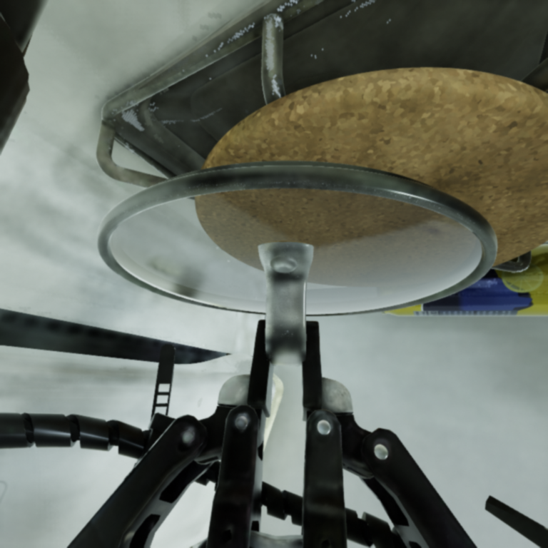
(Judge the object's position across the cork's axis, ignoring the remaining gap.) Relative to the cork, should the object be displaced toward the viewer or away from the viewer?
Away from the viewer
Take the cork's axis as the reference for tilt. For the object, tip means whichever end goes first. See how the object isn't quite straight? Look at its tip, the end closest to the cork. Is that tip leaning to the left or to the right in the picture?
Left
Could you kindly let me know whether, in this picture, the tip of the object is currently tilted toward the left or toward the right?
The tip is tilted toward the left.
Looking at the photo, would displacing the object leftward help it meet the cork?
No
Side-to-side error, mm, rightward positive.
-36 mm
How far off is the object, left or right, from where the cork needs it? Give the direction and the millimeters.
36 mm left
